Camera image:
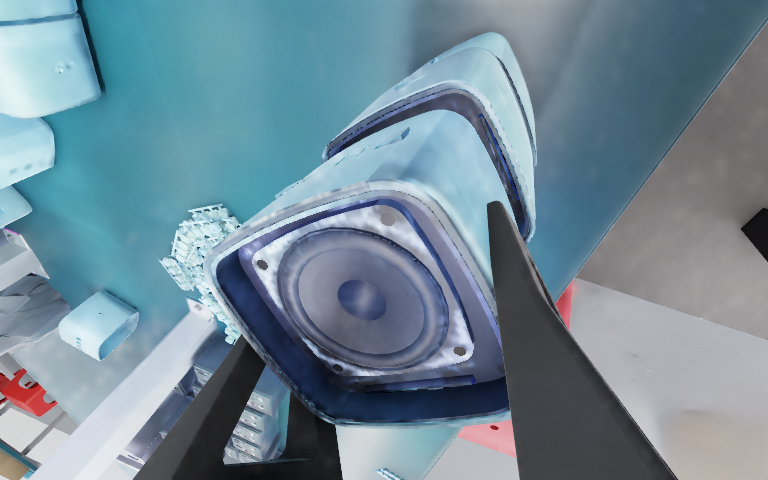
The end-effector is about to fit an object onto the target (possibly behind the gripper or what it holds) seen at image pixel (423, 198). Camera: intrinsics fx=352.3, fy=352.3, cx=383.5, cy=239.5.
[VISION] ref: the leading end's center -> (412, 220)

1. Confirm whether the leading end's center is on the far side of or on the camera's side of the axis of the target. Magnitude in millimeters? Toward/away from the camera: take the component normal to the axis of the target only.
far side, 8 mm
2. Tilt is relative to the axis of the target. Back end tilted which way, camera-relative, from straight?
Toward the camera.
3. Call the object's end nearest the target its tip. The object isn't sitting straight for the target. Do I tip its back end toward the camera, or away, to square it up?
Away
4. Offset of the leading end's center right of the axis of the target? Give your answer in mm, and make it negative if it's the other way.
-1
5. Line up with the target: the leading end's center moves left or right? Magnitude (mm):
right, 1 mm
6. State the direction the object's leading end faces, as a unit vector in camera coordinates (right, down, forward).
[0.29, -0.50, 0.81]
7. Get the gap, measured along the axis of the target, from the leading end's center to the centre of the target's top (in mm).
6 mm
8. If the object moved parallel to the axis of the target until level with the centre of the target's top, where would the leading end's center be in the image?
(415, 213)
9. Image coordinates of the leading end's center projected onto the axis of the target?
(420, 205)
